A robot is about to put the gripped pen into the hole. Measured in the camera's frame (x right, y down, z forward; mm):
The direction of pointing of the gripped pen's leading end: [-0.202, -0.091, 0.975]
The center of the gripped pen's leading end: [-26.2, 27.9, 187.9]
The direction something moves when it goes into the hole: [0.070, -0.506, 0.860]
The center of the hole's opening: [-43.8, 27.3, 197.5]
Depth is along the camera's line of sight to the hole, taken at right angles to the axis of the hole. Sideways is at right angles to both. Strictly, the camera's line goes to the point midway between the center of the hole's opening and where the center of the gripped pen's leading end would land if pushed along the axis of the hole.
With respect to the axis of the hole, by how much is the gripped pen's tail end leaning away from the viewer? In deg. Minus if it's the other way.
-29
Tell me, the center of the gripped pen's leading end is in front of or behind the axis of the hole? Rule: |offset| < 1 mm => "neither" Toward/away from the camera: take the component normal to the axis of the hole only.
In front
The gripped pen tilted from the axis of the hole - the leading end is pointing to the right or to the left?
Left
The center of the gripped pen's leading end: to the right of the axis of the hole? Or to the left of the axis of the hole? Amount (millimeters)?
Right, 15 mm
